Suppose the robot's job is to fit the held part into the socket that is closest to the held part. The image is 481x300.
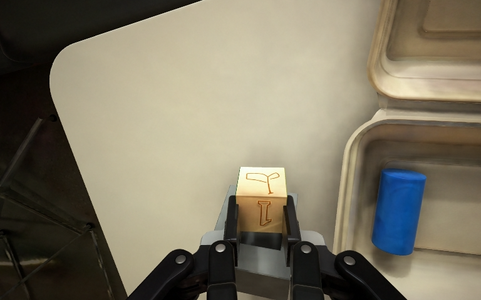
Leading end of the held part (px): [261, 215]
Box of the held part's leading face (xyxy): [237, 200, 285, 233]
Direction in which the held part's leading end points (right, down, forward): [0.04, 0.87, 0.50]
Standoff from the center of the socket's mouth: 12.9 mm
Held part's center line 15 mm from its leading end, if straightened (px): [261, 201]
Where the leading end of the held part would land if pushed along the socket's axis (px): [261, 227]

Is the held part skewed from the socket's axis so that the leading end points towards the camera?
Yes

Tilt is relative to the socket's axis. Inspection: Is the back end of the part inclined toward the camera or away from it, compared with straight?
The back end is inclined 9° away from the camera.

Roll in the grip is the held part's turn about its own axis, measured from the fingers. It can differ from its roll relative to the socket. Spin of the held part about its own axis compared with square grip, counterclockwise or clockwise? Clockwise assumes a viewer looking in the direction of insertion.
Clockwise

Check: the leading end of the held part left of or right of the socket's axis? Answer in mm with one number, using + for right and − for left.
0.3

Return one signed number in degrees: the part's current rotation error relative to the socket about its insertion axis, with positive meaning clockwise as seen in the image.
-8

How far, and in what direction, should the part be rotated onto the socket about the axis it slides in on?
8 degrees clockwise
